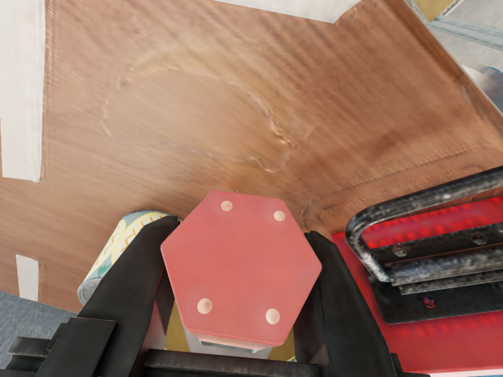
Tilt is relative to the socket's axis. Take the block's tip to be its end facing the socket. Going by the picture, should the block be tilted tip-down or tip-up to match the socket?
tip-down
